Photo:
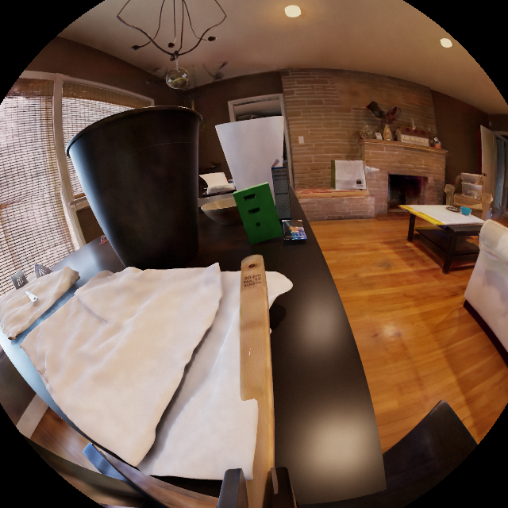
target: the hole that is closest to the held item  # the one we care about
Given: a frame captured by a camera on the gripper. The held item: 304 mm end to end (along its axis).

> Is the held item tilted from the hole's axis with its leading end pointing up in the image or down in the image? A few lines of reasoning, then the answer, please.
Leading end at [252, 258]
50 mm back along its center line: [253, 288]
If it were straight, that would be at [252, 285]
The difference has a component of 3.4 px down in the image
At about 1.01 px/mm, that's 3.4 / 1.01 = 3.4 mm
Its tail end leans asin(3.4 / 50) = 4° that way, so its leading end points up in the image
So: up
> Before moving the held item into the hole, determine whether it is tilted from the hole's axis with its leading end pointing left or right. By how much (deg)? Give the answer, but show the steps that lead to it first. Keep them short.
Leading end at [252, 258]
50 mm back along its center line: [253, 288]
If it were straight, that would be at [252, 285]
The difference has a component of 1.2 px right
At about 1.23 px/mm, that's 1.2 / 1.23 = 1.0 mm
Its tail end leans asin(1.0 / 50) = 1° that way, so its leading end points left
So: left, 1°
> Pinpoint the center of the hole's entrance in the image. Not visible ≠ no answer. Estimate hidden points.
[253, 211]
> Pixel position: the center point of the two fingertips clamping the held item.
[259, 483]
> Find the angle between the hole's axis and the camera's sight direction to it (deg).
13°
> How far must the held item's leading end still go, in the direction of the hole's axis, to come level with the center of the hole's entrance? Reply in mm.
Hard to tell from nearly end-on: roughly 188 to 229 mm. A side view would help.
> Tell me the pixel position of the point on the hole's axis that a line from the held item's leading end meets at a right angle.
[255, 255]
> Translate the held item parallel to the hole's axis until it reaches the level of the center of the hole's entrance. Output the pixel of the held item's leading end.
[252, 212]
